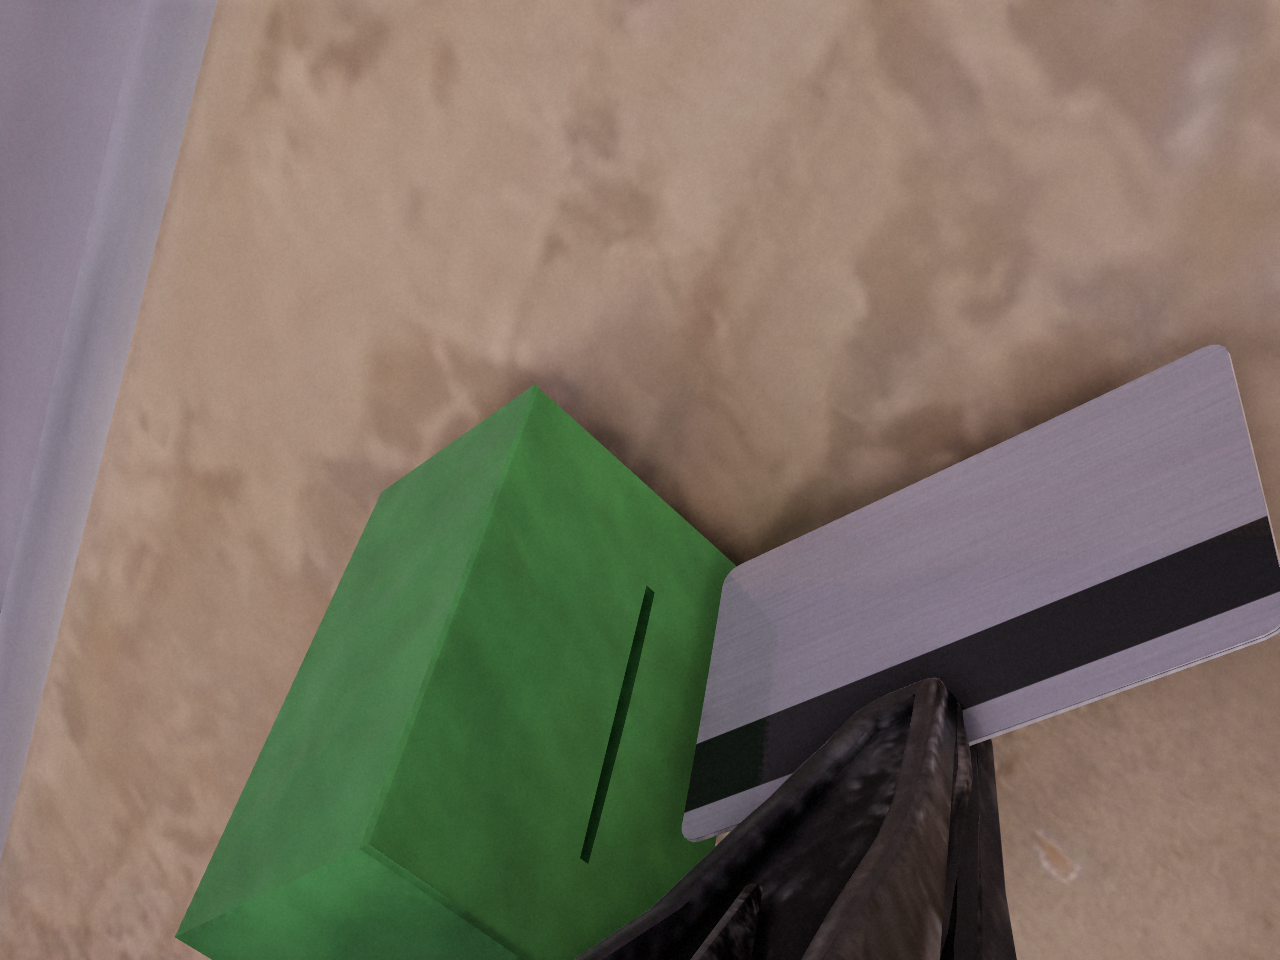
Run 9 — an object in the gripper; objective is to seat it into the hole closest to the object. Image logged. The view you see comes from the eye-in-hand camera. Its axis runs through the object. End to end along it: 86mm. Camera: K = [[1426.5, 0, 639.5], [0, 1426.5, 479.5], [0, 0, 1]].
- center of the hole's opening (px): [621, 713]
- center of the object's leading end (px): [705, 697]
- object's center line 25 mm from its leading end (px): [841, 640]
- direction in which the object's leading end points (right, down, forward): [-0.75, 0.40, 0.52]
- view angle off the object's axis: 57°
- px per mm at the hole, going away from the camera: 4.0
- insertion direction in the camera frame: [-0.71, 0.43, 0.56]
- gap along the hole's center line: 1.63 cm
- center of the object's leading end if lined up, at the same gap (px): [696, 677]
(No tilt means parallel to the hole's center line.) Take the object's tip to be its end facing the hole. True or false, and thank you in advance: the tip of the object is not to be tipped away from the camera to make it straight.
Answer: False
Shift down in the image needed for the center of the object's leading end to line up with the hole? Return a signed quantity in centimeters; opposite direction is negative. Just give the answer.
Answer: -0.34
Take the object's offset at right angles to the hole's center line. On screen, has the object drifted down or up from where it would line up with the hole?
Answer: Down
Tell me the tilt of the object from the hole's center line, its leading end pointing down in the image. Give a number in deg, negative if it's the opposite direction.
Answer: -2
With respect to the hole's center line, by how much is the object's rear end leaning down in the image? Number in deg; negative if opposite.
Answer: 2
